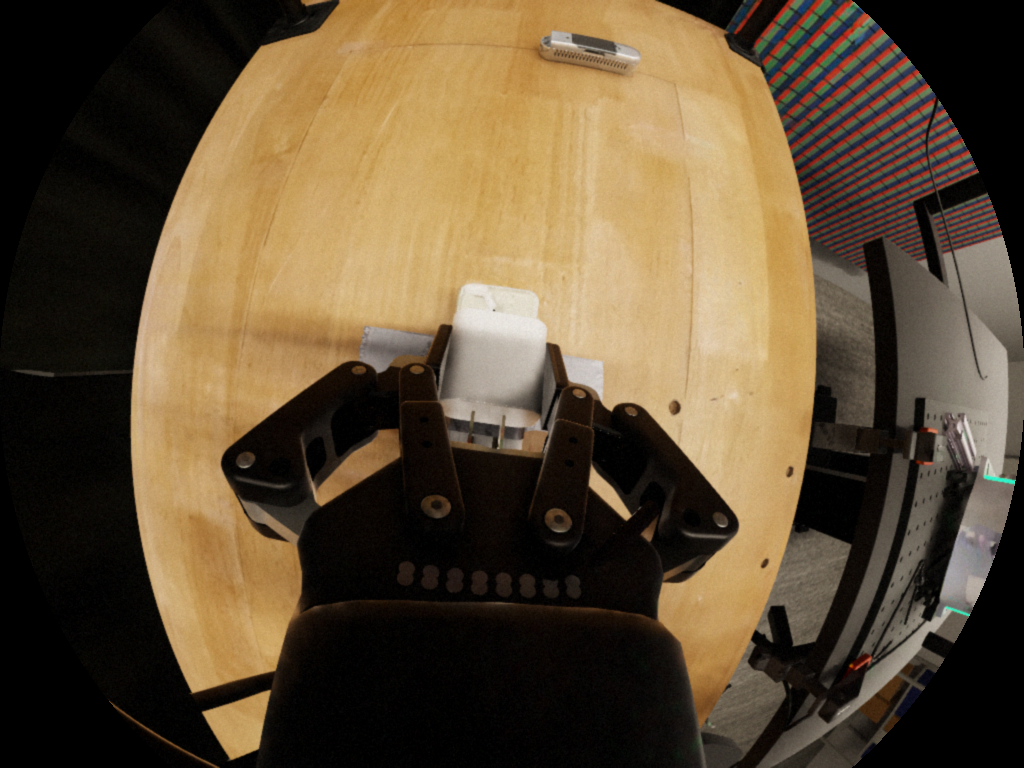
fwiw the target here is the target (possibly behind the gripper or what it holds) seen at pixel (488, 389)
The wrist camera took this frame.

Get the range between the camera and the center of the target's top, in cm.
17.8 cm
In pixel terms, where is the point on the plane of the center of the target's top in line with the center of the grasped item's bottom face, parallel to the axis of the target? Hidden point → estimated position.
(490, 381)
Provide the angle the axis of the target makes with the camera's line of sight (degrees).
0
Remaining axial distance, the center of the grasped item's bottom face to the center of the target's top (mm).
Hard to tell when looking along the axis: probably 0 to 19 mm. A side view would settle it.
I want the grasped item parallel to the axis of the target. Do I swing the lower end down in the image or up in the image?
Up
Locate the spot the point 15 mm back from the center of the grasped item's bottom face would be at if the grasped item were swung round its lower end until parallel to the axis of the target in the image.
(490, 380)
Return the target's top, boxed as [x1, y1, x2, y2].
[444, 337, 532, 440]
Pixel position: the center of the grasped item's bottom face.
(490, 381)
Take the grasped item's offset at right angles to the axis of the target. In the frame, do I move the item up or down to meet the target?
down
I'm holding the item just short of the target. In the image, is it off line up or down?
up
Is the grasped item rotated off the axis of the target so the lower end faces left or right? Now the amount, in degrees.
6 degrees left
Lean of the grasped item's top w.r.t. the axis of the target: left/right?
Right
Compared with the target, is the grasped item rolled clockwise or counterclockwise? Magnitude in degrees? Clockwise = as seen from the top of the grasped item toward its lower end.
1 degree clockwise
